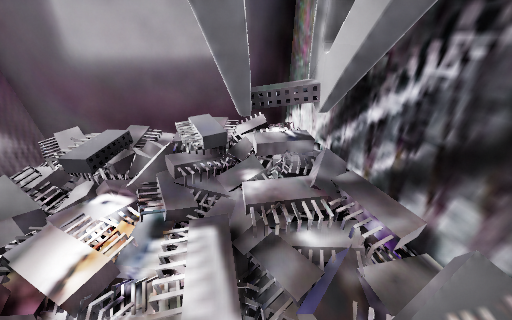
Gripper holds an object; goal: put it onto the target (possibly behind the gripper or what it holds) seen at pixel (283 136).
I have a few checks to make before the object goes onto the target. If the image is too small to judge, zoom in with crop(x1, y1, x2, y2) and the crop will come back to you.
crop(230, 50, 340, 160)
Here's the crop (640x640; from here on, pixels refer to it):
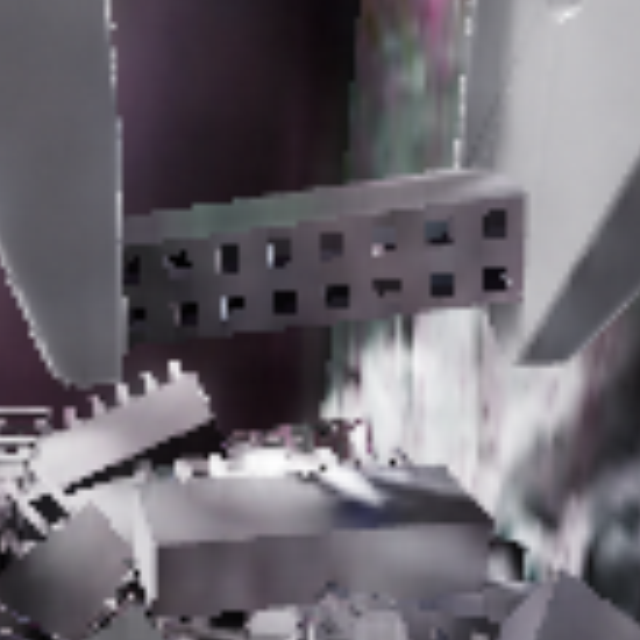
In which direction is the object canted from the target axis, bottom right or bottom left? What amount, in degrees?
9 degrees right
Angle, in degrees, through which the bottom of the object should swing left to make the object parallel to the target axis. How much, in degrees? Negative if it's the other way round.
9
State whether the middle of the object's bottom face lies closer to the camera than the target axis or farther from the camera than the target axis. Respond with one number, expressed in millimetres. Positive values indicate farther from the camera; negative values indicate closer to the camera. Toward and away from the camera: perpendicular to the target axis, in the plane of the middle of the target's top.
0.0
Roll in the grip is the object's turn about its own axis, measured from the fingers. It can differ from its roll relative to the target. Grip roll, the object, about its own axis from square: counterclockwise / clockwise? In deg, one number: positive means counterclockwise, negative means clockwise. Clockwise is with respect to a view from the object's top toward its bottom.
-12
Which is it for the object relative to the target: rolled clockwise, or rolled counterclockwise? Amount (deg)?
18 degrees clockwise
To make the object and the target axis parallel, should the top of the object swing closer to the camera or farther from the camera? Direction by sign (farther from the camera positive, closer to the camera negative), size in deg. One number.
-1
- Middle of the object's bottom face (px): [316, 289]
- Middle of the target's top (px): [308, 501]
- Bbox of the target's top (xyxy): [132, 461, 497, 546]
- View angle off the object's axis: 76 degrees
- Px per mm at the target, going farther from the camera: 7.0
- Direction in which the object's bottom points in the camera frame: [0.16, 0.85, 0.50]
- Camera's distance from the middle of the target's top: 7.1 cm
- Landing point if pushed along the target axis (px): [300, 500]
